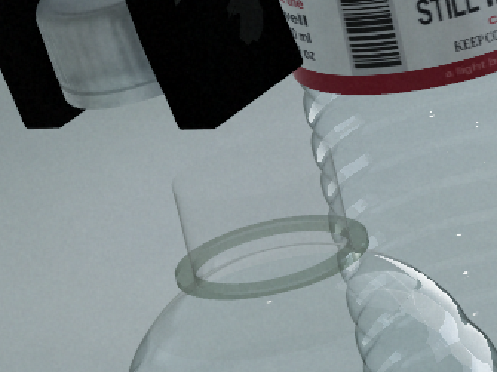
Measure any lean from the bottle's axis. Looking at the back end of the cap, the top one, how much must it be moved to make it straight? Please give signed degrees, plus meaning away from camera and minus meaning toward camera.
+1.7°
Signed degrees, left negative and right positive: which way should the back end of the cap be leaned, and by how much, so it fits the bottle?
+7.2°
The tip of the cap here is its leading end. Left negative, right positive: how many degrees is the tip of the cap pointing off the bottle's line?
7.2°
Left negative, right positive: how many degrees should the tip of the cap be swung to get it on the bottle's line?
-7.2°
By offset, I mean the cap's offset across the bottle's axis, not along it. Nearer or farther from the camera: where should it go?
farther
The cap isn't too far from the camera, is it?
No, it isn't.
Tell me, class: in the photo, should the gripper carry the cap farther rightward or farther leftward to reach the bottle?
It should carry it farther rightward.
